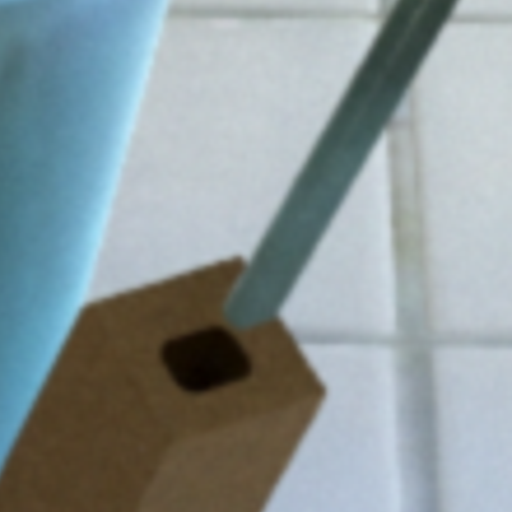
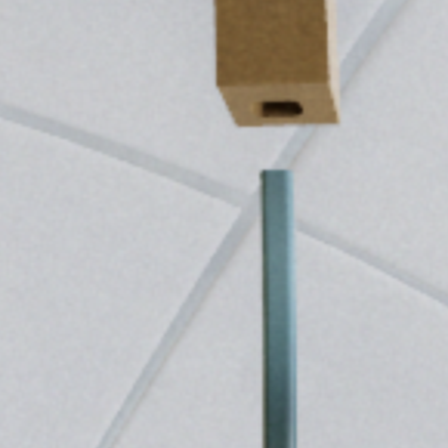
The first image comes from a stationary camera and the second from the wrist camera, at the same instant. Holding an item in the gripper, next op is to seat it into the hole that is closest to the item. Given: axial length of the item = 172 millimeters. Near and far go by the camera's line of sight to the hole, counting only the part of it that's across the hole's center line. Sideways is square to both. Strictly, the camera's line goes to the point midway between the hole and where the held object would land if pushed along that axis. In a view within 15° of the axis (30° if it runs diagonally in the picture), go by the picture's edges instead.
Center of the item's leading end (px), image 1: (250, 310)
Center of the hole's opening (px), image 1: (206, 359)
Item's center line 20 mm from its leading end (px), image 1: (337, 158)
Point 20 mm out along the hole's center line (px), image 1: (285, 207)
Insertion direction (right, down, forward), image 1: [-0.32, 0.59, 0.74]
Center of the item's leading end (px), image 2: (276, 173)
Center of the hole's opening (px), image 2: (276, 109)
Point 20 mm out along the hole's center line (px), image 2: (278, 238)
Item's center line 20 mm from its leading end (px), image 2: (279, 307)
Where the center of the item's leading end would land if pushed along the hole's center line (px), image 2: (275, 114)
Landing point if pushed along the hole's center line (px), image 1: (213, 380)

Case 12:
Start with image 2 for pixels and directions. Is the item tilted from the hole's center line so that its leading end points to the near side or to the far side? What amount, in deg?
1° to the near side

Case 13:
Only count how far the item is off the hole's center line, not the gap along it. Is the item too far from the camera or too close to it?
Too far from the camera, by 1.9 mm.

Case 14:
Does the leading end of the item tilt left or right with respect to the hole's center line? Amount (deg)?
1° left
